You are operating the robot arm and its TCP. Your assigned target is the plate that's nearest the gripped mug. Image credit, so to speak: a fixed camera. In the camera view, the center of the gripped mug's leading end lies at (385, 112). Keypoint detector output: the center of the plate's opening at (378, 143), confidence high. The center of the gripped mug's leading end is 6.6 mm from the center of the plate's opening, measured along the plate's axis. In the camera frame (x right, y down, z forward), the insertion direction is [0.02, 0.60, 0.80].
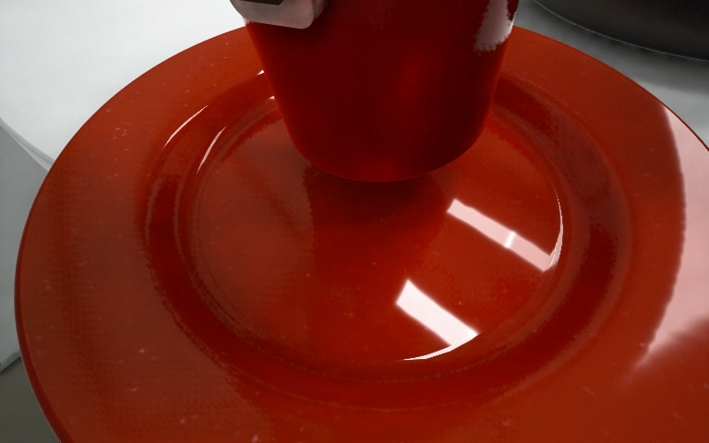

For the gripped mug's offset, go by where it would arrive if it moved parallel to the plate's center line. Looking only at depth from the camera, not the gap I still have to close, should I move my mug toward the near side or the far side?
Toward the near side.
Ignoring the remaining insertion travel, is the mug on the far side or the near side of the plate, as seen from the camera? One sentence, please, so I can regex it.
It is on the far side.
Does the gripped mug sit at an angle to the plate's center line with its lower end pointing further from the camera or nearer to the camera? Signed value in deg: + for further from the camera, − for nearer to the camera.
1.9
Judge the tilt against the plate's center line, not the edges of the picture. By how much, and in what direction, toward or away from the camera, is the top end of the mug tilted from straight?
1.9° toward the camera
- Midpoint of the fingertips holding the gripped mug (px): (289, 4)
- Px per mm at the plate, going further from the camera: 1.6
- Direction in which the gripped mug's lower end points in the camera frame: [0.13, 0.58, 0.80]
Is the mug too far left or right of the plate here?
right
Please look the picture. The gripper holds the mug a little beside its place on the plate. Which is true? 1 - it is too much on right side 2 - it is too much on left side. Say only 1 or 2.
1
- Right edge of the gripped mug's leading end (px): (485, 106)
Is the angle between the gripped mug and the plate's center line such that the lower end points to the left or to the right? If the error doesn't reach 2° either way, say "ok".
Right
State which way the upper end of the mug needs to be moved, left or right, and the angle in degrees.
Right, 6.0 degrees
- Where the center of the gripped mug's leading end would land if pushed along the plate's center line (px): (384, 125)
